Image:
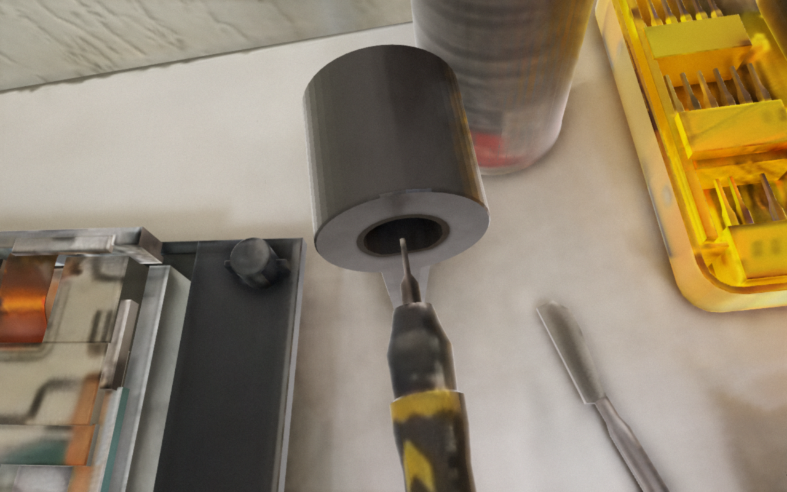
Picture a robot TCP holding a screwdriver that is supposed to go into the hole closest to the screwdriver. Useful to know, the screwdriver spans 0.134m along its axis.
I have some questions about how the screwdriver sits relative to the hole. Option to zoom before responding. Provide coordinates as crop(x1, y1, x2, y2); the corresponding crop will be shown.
crop(220, 132, 580, 492)
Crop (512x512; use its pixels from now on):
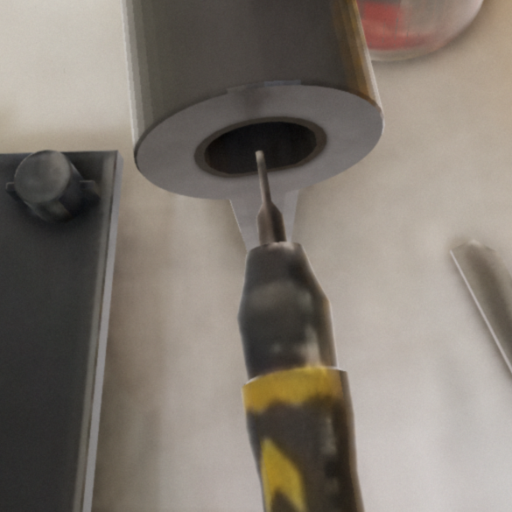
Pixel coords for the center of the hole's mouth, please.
(260, 150)
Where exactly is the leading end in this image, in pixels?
(259, 152)
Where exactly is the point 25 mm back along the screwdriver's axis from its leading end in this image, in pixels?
(282, 305)
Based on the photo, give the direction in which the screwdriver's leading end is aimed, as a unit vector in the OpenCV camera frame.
[-0.13, -0.90, 0.42]
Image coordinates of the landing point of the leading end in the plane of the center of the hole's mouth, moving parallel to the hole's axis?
(258, 144)
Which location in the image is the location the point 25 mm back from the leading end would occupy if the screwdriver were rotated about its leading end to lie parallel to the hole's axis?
(284, 305)
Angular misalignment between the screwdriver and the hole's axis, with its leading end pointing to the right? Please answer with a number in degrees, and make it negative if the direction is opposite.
1
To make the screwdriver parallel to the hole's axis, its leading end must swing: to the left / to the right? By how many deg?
1° left
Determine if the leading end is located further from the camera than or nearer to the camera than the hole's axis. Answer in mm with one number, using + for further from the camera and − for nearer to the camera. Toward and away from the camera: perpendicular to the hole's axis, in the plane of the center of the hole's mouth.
-2.3
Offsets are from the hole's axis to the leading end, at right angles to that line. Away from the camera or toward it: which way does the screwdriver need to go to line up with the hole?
away
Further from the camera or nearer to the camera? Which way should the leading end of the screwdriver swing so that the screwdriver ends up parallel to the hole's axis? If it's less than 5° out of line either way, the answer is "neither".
neither
